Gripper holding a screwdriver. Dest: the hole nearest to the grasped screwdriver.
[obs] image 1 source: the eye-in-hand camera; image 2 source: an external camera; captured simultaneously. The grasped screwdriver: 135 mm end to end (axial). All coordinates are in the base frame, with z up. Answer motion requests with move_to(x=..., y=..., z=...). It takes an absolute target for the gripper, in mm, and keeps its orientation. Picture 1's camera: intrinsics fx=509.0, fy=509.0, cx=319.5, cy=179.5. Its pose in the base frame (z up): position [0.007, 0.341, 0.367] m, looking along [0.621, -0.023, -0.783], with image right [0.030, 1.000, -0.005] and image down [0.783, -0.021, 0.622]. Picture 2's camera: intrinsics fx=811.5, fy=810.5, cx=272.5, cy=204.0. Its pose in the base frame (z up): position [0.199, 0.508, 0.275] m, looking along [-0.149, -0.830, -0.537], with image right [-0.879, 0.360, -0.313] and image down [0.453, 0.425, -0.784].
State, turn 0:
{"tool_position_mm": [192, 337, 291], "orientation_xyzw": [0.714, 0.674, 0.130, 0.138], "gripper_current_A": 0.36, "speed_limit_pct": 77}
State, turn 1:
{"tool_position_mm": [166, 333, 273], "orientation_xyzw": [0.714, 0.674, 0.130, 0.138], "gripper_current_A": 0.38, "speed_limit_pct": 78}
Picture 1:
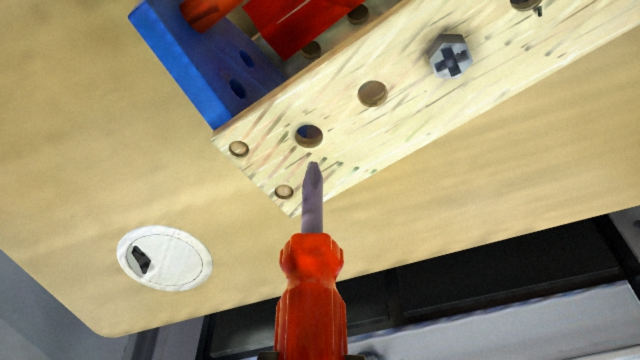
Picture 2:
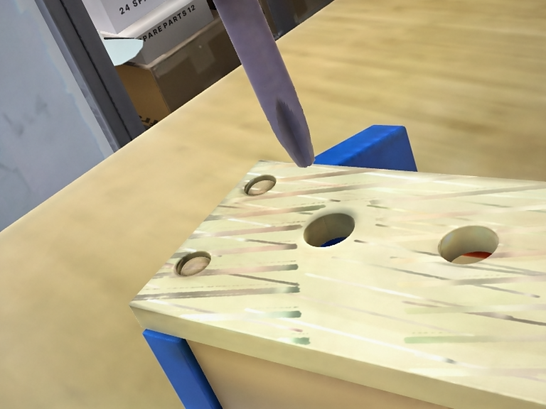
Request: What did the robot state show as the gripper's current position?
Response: [166, 333, 273]

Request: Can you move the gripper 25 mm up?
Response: move_to(x=166, y=333, z=298)

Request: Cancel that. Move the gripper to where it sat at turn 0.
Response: move_to(x=192, y=337, z=291)
